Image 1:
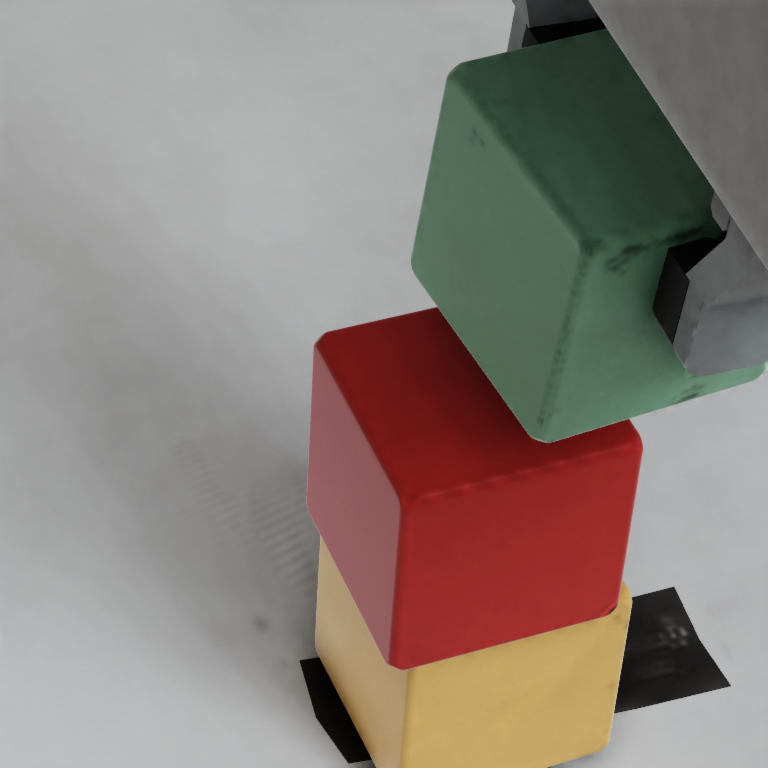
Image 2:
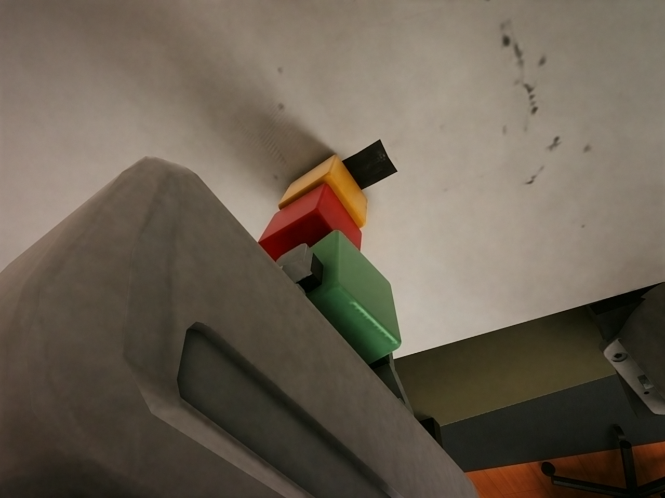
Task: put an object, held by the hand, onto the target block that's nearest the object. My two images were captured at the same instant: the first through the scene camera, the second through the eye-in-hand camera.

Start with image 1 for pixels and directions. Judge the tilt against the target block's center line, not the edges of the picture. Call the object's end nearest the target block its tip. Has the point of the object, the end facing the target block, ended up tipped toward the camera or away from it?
Away from it
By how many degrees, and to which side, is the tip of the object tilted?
5° to the left
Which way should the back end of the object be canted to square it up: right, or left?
It should be canted left.
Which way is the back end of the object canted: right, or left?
It's canted right.
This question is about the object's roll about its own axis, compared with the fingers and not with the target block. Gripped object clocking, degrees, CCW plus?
+7°
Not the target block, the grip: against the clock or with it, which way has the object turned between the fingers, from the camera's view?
against
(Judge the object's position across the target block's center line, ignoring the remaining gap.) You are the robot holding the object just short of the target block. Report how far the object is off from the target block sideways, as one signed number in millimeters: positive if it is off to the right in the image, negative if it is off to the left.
+18 mm
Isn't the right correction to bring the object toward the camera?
No
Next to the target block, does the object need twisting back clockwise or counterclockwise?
clockwise
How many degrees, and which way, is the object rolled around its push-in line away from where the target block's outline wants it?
6° counterclockwise.
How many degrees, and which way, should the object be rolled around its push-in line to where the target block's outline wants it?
6° clockwise.
